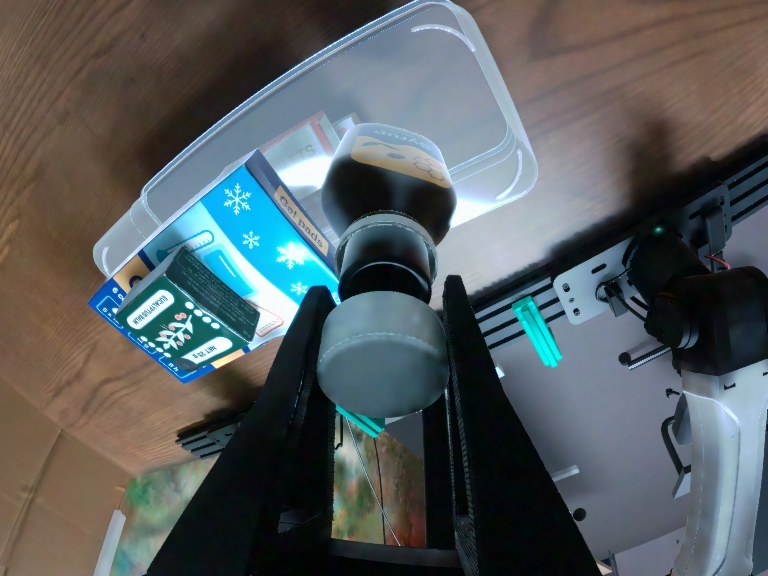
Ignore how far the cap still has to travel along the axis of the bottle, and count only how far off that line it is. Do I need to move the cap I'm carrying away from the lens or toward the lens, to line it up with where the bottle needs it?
I need to move it toward the lens.
